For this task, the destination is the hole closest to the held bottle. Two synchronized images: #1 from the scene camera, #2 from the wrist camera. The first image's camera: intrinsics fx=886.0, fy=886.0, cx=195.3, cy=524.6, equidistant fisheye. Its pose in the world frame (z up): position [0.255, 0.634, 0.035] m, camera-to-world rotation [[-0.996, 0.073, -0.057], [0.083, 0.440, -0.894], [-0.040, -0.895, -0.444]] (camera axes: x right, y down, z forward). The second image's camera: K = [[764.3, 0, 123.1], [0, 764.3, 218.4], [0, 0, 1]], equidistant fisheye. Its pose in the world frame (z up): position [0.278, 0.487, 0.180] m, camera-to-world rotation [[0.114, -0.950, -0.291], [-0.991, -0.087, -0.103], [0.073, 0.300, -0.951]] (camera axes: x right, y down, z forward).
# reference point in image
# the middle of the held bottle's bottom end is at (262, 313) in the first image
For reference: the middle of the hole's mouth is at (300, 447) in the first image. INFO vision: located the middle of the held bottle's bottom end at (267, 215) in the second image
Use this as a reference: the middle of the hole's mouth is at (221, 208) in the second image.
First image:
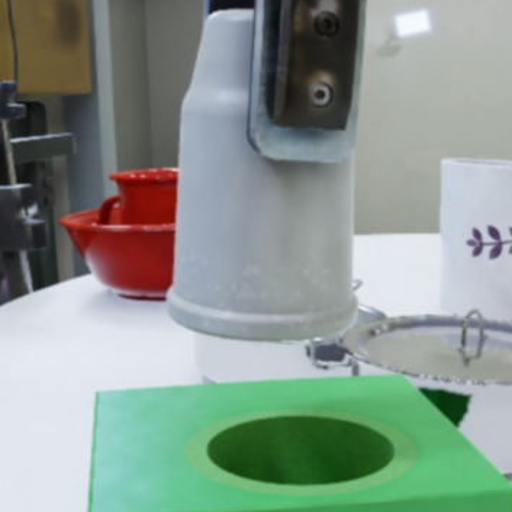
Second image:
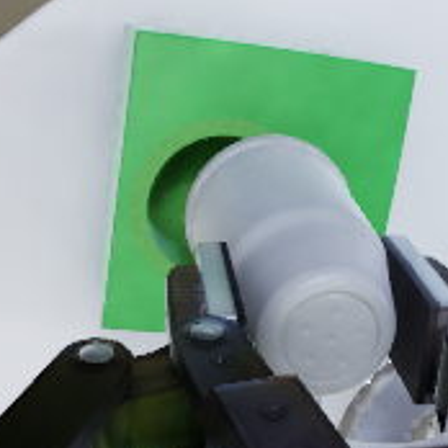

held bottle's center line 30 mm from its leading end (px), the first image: (265, 190)
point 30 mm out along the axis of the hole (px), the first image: (300, 330)
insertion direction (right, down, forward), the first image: [0.04, 0.90, 0.44]
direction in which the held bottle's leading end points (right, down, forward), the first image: [0.00, 0.86, 0.51]
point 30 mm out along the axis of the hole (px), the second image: (241, 239)
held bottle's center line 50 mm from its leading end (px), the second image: (306, 291)
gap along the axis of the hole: 33.3 mm
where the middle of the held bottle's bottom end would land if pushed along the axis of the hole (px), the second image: (241, 184)
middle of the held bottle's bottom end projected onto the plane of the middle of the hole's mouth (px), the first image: (263, 441)

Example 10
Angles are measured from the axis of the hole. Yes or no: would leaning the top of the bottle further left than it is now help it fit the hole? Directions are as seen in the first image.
yes

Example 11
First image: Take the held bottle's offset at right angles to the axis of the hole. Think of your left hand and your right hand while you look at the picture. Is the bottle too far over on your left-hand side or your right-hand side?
It's too far over on the left-hand side.

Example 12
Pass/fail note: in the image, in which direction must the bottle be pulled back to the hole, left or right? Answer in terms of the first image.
Right

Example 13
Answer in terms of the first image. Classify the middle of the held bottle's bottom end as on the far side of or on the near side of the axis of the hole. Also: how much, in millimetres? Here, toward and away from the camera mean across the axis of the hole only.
far side, 3.8 mm

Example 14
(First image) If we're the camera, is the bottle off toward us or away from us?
away from us

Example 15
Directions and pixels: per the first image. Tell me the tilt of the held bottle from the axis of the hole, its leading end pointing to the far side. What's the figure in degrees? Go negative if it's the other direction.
4

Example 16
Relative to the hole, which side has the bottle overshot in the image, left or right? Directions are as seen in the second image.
Right

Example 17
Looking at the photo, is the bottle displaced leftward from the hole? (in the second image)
No
